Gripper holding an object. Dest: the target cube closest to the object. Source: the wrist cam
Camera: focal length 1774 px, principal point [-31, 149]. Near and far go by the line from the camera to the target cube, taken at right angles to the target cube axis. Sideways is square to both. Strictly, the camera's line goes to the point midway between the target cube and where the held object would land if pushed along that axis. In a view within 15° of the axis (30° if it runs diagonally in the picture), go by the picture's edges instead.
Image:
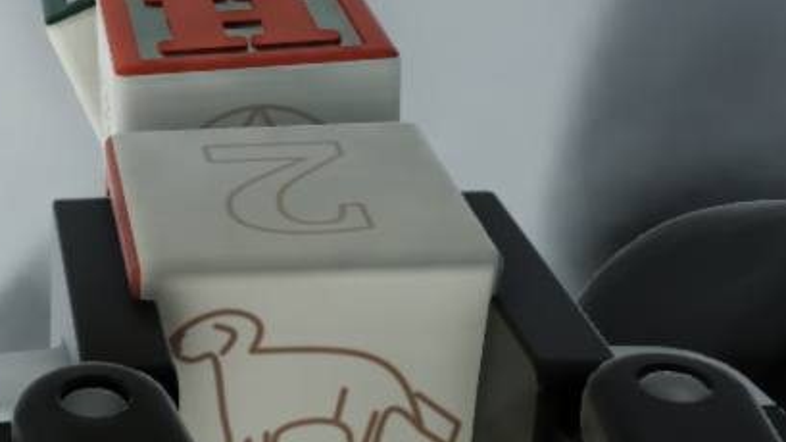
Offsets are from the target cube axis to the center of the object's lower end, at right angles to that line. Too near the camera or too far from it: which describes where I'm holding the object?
Too far from it.
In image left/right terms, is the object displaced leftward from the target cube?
Yes
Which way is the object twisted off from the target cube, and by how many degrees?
Clockwise, 2°
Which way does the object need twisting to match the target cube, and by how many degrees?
Counterclockwise, 2°
